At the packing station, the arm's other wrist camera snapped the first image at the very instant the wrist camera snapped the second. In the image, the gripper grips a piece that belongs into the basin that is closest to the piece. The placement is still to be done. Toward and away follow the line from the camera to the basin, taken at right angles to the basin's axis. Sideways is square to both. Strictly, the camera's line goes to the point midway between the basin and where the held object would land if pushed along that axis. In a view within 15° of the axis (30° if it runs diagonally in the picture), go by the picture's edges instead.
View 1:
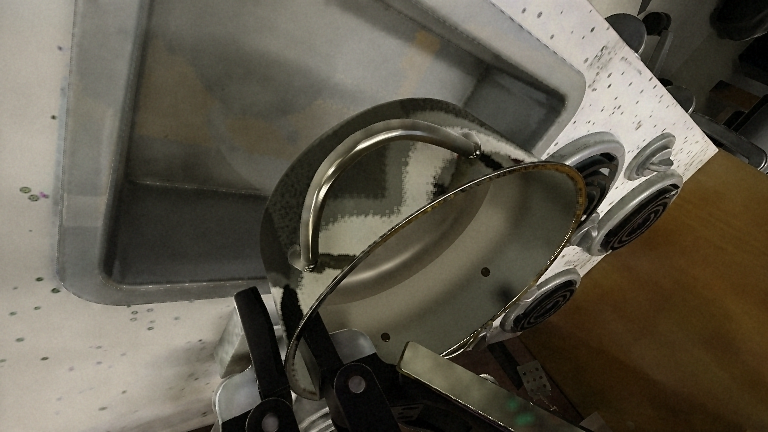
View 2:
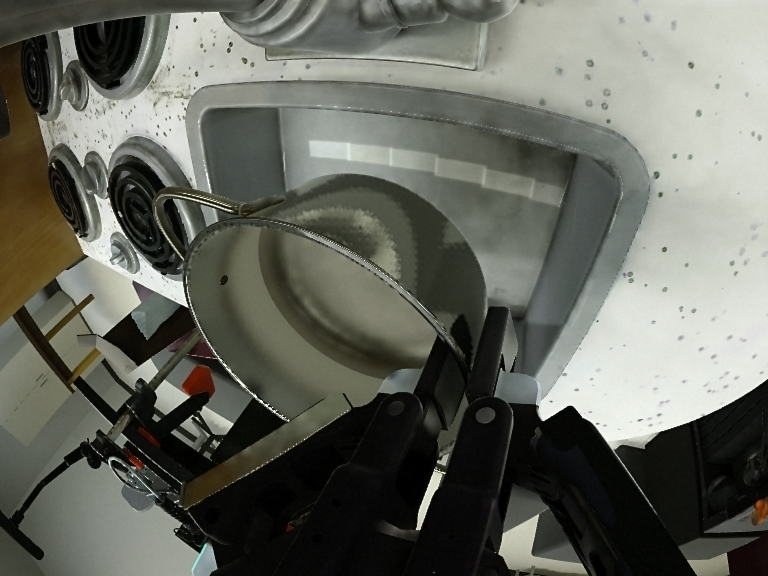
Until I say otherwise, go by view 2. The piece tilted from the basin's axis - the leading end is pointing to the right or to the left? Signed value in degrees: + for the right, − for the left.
+1

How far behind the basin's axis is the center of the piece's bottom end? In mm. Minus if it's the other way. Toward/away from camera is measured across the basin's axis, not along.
-8

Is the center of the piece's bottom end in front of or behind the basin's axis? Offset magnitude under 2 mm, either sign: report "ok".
In front

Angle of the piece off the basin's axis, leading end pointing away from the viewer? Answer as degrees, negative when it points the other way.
-1
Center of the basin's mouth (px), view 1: (379,177)
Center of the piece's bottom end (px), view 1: (376,201)
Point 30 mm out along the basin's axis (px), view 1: (407,215)
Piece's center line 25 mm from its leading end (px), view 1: (402,237)
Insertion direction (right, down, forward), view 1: [-0.46, -0.66, 0.59]
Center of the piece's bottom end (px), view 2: (371,279)
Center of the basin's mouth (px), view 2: (365,258)
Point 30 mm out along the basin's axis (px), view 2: (340,291)
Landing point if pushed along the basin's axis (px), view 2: (385,260)
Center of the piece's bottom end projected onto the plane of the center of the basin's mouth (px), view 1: (360,179)
